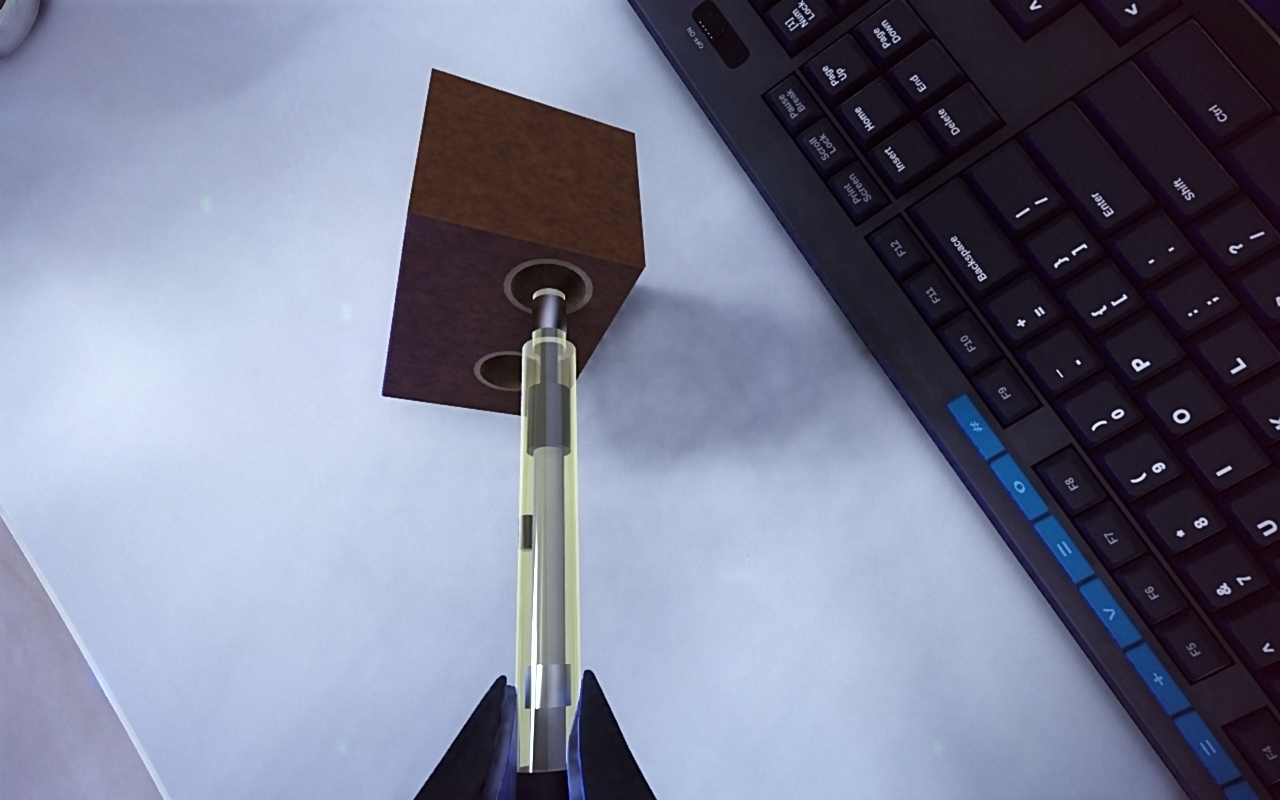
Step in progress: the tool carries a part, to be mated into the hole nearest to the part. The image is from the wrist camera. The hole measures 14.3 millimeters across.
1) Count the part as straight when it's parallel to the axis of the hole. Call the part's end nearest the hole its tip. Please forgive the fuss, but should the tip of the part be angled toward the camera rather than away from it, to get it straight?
No
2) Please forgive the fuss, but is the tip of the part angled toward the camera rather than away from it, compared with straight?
Yes
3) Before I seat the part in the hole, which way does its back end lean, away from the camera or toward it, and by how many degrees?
Away from the camera, by 7 degrees.
